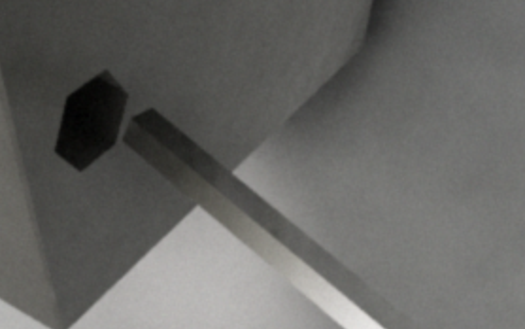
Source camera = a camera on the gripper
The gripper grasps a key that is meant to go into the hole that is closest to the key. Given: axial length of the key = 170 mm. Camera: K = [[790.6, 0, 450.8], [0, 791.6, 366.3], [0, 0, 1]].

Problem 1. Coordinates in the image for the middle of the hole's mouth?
[92, 122]

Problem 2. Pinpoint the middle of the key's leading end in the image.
[143, 130]

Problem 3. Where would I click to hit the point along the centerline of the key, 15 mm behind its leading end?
[250, 218]

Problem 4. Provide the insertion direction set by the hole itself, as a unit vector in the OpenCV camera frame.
[-0.86, -0.51, 0.02]

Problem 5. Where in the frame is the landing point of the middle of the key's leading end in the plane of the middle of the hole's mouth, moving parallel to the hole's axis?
[113, 112]

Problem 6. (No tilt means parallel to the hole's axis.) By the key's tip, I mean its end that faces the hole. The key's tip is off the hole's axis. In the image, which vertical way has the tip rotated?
Up

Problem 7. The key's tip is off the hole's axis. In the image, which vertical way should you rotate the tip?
Down

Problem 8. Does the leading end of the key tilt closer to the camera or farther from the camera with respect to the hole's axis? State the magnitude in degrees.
9.8° farther

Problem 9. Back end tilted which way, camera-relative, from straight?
Toward the camera.

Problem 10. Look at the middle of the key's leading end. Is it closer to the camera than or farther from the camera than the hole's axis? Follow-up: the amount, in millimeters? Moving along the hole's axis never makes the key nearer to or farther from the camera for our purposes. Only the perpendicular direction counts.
2 mm farther
